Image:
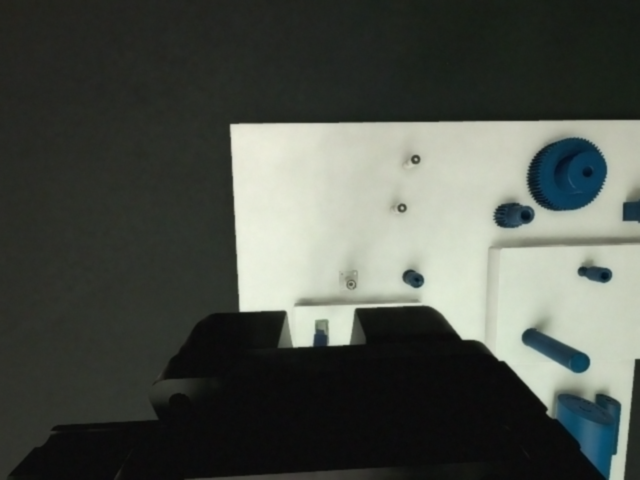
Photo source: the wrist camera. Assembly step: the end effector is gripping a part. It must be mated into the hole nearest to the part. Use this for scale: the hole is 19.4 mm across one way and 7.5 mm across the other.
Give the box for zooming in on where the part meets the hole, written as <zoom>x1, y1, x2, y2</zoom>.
<zoom>280, 270, 380, 370</zoom>
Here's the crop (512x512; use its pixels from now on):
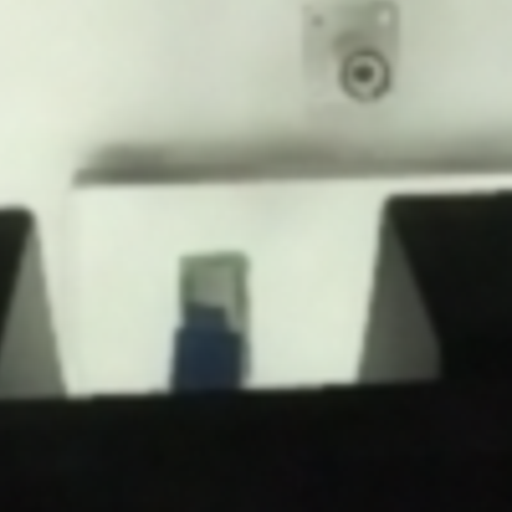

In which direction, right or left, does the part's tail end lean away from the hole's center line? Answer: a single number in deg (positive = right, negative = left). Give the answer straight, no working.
-0.3
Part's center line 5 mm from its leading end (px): (198, 382)
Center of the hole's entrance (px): (215, 319)
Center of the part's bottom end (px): (198, 364)
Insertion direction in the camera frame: [-0.03, -0.08, 1.00]
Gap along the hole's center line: 29.8 mm
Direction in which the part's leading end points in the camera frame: [-0.02, -0.06, 1.00]

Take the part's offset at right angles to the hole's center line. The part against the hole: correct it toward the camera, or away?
away

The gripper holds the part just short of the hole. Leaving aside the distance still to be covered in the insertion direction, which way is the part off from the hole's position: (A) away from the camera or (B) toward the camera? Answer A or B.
B

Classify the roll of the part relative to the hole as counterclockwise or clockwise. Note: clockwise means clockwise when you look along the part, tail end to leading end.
Clockwise

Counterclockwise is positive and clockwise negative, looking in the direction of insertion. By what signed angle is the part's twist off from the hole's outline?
-8.4°
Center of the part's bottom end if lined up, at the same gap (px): (223, 420)

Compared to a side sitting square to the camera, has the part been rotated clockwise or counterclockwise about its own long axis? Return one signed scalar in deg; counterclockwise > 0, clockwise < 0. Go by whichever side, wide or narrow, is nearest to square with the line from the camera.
-8.8
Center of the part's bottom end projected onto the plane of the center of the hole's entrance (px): (194, 271)

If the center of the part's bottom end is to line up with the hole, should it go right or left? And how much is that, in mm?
Right, 3.2 mm

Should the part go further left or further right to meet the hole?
right
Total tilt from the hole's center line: 0.9°
